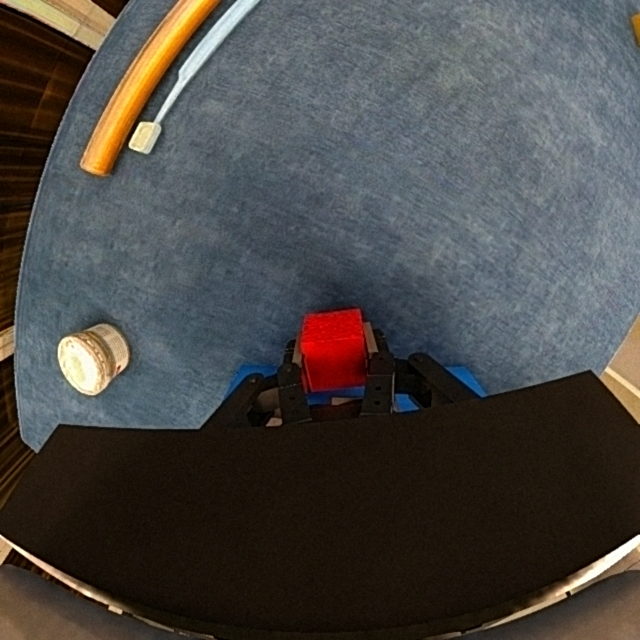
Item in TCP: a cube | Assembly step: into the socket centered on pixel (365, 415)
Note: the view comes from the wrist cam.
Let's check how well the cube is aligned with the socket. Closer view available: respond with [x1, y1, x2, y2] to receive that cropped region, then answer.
[250, 280, 460, 490]
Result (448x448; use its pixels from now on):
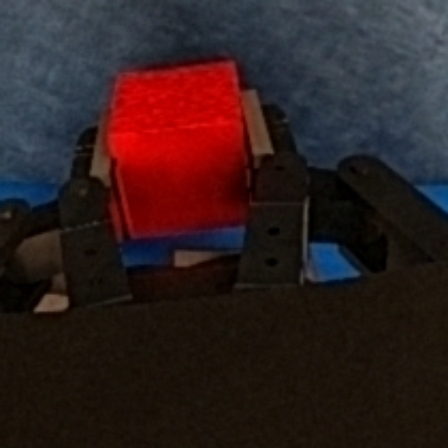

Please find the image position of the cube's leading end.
(190, 196)

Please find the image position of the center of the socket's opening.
(246, 290)

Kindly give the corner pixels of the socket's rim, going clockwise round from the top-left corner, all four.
(175, 250), (304, 250), (328, 333), (175, 335)

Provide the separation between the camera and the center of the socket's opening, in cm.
19.4 cm

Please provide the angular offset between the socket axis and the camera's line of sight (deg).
53 degrees

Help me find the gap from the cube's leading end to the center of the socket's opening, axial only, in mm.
16.7 mm

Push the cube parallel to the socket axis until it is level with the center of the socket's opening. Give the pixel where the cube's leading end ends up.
(188, 242)

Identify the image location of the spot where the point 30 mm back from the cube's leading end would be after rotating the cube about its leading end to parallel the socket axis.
(194, 103)

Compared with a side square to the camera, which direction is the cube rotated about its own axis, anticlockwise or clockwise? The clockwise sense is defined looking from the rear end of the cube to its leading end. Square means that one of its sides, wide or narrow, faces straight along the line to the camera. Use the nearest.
clockwise

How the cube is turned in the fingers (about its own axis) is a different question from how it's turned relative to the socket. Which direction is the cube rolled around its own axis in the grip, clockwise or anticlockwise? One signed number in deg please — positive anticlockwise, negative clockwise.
-2

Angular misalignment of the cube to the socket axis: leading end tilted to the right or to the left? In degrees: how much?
right, 8 degrees

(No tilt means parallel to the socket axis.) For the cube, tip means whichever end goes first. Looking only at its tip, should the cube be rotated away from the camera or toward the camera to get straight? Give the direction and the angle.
Toward the camera, 9°

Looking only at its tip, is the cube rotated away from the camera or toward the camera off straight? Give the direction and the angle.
Away from the camera, 9°

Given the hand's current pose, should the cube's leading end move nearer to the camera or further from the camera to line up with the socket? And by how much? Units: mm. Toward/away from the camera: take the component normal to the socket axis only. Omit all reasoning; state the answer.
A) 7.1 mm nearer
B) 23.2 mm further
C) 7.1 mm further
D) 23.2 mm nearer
D

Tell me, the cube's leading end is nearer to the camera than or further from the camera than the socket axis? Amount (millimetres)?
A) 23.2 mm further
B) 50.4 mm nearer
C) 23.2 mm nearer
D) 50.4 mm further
A

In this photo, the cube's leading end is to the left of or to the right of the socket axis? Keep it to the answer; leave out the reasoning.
left
